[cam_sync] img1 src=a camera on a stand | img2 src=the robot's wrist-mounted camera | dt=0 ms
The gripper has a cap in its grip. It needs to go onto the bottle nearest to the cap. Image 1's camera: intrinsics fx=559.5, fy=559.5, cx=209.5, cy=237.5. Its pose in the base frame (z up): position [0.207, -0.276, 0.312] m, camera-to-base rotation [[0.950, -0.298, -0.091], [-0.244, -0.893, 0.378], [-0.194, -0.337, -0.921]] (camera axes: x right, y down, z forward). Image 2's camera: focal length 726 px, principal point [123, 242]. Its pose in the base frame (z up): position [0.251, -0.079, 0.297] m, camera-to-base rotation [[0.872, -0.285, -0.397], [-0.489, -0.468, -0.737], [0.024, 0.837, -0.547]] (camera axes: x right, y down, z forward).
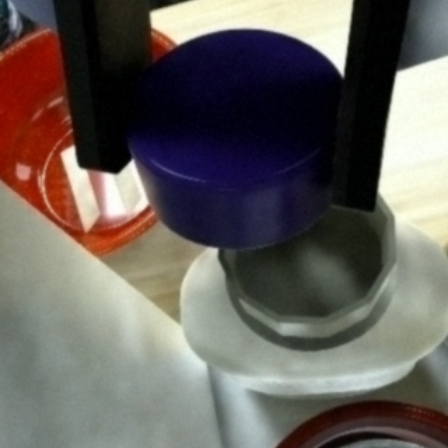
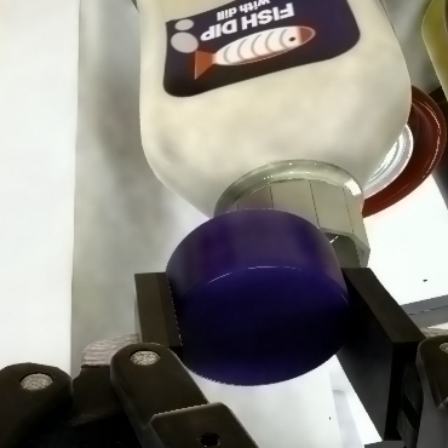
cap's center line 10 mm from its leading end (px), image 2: [254, 306]
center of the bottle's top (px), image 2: [296, 268]
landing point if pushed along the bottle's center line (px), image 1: [246, 180]
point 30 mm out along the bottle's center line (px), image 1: [296, 171]
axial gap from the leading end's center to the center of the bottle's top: 7.7 mm
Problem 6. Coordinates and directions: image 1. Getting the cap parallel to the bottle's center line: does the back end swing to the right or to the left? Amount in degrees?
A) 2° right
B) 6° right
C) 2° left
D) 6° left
D
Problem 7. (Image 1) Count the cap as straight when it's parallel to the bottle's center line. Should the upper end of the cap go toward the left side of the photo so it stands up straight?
Yes
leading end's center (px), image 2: [247, 274]
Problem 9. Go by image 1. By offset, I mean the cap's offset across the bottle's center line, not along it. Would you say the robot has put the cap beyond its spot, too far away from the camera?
Yes
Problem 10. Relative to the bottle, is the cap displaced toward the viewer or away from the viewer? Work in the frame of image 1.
Away from the viewer
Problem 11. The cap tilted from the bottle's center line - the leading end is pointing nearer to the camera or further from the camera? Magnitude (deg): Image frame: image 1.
12° nearer
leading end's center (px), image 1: [241, 164]
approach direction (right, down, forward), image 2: [-0.02, -0.84, 0.55]
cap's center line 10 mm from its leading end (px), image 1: [236, 129]
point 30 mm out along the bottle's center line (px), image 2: [316, 379]
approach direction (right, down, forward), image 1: [0.19, 0.34, 0.92]
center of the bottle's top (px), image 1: [304, 237]
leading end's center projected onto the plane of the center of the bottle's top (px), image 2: [244, 246]
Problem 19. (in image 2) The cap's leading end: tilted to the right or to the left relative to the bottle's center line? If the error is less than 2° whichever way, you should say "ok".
left
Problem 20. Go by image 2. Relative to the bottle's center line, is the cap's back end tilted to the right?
yes
